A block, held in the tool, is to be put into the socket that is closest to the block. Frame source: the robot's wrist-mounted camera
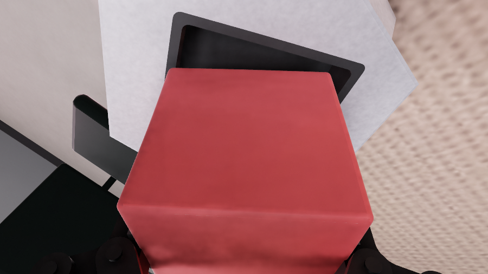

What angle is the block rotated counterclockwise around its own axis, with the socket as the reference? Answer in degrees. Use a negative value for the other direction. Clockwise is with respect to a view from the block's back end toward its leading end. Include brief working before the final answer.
Across its leading end, its midline runs from (177, 125) to (313, 130)
Matched to the socket, that would run from (177, 112) to (307, 143)
So it's rolled about 15° counterclockwise
Answer: +15
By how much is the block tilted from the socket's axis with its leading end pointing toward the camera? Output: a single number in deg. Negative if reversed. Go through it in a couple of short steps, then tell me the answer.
If it were straight, the block would be seen about 44° from end-on
It's seen about 43° from end-on
Its back end leans 44 - 43 = 1° toward the camera, so its leading end points away from the camera
Answer: -1
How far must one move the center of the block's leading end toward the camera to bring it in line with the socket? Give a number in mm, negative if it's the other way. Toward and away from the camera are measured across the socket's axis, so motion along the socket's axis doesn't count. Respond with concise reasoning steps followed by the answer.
Leading end at (245, 128), socket at (245, 114)
Gap along the axis ≈ 3.9 mm
Pushed straight in, it lands at (245, 123)
Its miss has a component of 9.0 px away from the camera
Scale that way ≈ 1.43 px/mm
Offset = 9.0 / 1.43 = 6.3 mm
Answer: +6.3
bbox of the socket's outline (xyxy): [164, 21, 353, 171]
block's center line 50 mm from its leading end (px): (242, 211)
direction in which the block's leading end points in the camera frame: [0.05, -0.75, 0.66]
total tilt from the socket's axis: 1°
